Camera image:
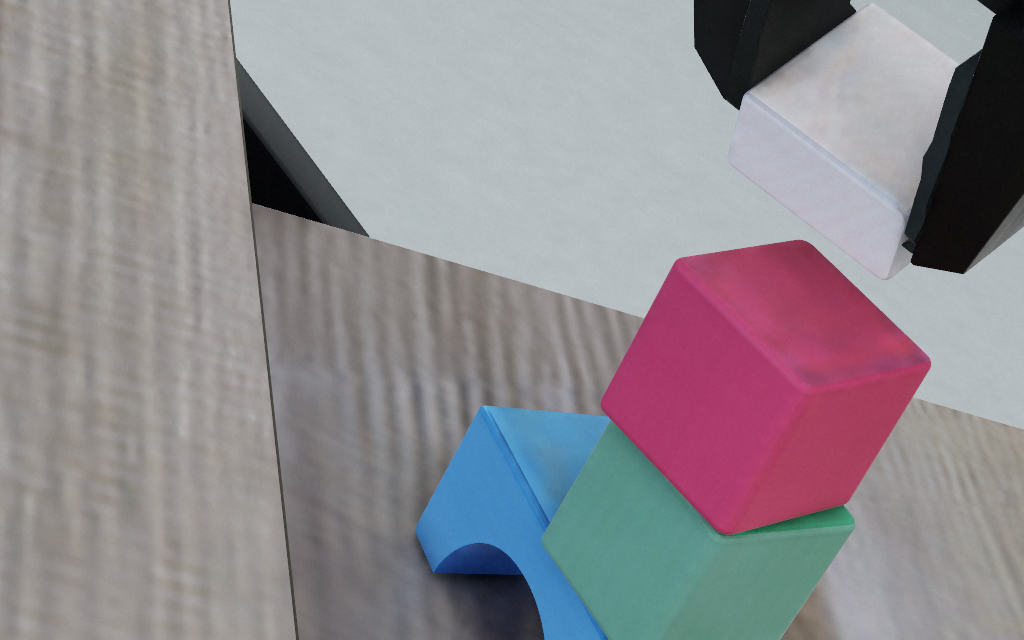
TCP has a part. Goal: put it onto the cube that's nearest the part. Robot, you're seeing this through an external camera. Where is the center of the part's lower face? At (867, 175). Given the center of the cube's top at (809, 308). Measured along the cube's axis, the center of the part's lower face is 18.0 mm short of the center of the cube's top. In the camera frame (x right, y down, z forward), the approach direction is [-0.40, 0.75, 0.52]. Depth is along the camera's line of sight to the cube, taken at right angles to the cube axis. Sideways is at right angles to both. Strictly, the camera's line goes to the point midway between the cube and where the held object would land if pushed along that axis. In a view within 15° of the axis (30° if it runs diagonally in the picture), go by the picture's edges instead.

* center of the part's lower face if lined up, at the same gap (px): (867, 211)

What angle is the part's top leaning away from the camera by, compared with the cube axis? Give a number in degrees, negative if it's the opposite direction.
-22
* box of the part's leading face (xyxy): [722, 68, 1010, 288]
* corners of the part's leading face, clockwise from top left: (722, 163), (849, 68), (1010, 186), (885, 288)

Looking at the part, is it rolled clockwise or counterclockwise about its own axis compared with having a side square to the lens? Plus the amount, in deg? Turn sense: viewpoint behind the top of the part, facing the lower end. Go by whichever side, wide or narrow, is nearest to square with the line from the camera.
26° clockwise
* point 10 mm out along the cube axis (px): (841, 255)

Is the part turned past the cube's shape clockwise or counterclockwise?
counterclockwise

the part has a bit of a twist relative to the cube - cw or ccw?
ccw
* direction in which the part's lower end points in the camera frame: [-0.11, 0.62, 0.77]
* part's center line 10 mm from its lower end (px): (882, 128)

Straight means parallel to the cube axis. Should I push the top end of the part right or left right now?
Right

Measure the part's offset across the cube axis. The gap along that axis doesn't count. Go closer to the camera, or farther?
Closer.

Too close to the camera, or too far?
Too far.
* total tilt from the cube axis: 23°
